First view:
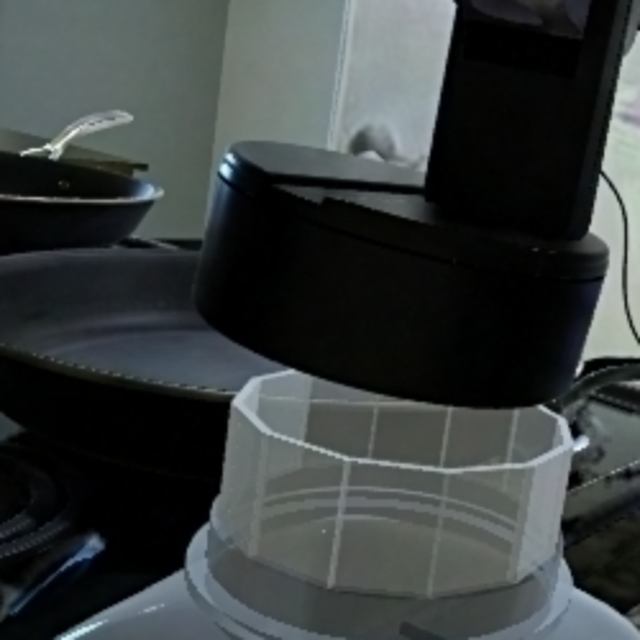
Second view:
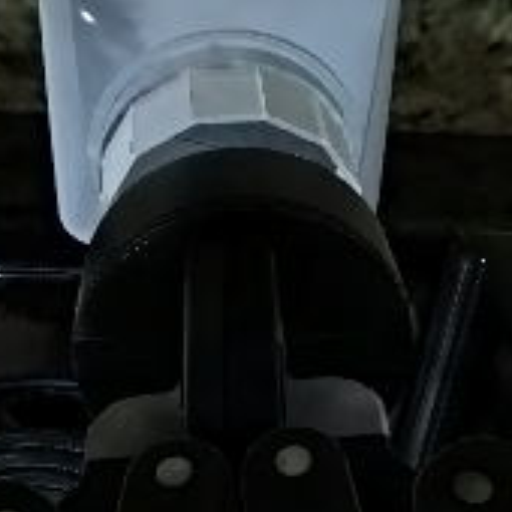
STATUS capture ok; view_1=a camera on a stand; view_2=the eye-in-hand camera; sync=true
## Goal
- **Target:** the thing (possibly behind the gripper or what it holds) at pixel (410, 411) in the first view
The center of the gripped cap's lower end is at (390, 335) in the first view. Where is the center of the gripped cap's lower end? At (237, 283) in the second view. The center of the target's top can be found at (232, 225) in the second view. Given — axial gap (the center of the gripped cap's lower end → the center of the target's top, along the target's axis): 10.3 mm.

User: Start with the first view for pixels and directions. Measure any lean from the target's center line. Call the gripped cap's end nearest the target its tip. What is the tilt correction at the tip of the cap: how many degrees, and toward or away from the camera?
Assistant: 3° toward the camera
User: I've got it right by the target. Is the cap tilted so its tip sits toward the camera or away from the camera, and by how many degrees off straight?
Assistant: Tip away from the camera, 3°
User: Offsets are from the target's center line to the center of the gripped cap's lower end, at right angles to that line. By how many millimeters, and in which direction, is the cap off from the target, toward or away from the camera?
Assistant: 2.5 mm away from the camera
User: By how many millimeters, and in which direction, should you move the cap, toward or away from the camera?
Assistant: 2.5 mm toward the camera
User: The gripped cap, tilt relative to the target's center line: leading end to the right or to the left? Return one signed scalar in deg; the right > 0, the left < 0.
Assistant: -6
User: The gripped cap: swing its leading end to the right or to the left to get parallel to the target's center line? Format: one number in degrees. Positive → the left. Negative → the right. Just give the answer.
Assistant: -6
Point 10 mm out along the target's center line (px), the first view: (419, 345)
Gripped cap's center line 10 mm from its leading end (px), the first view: (407, 271)
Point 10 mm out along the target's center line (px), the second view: (235, 260)
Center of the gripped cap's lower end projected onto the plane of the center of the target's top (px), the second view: (233, 246)
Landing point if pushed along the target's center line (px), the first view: (381, 402)
